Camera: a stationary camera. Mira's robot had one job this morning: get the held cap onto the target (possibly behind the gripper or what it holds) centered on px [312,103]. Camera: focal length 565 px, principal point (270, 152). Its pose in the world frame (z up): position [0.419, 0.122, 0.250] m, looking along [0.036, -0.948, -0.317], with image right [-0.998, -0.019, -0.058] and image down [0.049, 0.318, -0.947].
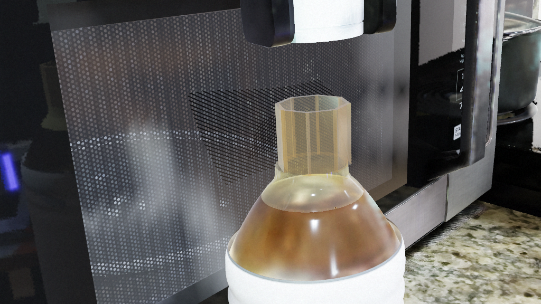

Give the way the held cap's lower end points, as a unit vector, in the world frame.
[-0.01, -0.01, -1.00]
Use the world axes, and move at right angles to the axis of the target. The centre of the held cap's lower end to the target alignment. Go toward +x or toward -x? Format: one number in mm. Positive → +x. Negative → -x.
1
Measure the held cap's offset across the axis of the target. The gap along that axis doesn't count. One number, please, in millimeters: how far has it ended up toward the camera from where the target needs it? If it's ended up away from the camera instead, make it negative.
+3 mm
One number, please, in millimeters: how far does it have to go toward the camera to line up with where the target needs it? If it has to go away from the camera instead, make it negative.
-3 mm
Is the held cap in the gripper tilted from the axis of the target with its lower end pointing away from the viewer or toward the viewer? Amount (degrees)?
1° away
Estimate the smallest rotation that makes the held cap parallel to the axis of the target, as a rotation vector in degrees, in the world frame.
[1, -1, 0]
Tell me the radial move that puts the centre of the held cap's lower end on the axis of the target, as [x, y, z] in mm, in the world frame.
[1.3, -3.1, 0.0]
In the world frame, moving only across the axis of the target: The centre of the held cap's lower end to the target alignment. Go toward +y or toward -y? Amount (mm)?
3 mm -y
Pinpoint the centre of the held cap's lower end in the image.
(314, 35)
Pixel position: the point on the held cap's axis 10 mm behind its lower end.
(313, 2)
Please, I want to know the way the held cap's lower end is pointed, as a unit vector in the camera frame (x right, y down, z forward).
[0.07, 0.94, 0.33]
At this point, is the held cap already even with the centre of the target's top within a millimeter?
No
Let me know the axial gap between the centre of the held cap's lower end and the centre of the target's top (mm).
23
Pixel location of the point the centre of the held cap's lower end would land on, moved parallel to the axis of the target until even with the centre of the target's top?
(316, 105)
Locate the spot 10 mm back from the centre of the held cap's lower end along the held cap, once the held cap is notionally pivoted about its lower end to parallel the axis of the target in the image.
(313, 2)
